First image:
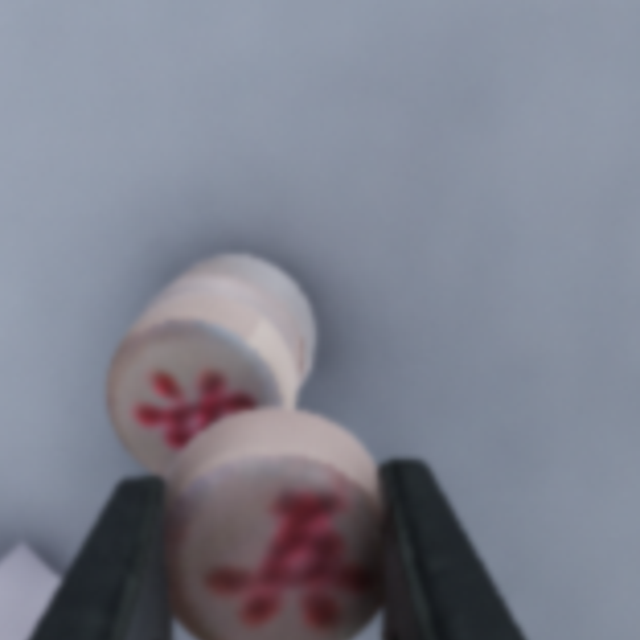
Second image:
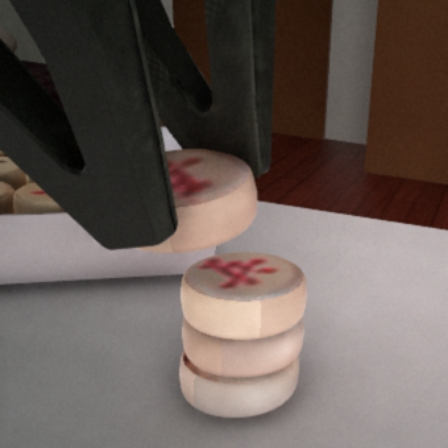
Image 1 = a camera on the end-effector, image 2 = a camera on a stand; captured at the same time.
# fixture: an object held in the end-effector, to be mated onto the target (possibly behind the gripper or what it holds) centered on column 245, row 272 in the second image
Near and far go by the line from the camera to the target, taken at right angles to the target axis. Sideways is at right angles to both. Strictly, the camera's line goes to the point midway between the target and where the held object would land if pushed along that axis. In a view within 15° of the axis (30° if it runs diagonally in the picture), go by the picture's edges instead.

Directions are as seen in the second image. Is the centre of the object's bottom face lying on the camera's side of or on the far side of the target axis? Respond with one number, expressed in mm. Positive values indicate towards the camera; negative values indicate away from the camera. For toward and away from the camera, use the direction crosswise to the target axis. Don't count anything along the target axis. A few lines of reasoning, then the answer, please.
The second image: leading end at [188, 221], target at [245, 272]
The first image: leading end at [274, 505], target at [192, 408]
Let g be the gap along the axis, d the offset away from the second image's camera, and s the offset to the right in the second image
s ≈ -11.2 mm
In the second image it looks 9.8 mm out along the axis: 0.91 g + 0.42 d + 0.02 s = 9.8
In the first image it looks 4.6 mm out along the axis: 0.55 g + 0.78 d - 0.3 s = 4.6
Solving: g = 15.2 mm, d = -9.2 mm
So: 9.2

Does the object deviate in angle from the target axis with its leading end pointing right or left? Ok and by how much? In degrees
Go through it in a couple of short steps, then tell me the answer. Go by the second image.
Leading end at [188, 221]
10 mm back along its center line: [179, 173]
If it were straight, that would be at [186, 170]
The difference has a component of 7.6 px left
At about 5.76 px/mm, that's 7.6 / 5.76 = 1.3 mm
Its back end leans asin(1.3 / 10) = 7° that way, so its leading end points right
So: right, 7°

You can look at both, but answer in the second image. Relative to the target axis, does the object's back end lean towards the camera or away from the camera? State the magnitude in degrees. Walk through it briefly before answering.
If it were straight, the object would be seen about 70° from end-on
It's seen about 62° from end-on
Its back end leans 70 - 62 = 8° towards the camera, so its leading end points away from the camera
So: towards, 8°
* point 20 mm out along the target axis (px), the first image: [142, 498]
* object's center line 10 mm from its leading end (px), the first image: [274, 566]
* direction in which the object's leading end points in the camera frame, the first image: [0.00, -0.18, 0.98]
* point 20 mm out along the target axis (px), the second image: [246, 184]
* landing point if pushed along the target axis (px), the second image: [189, 292]
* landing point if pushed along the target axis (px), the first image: [295, 434]
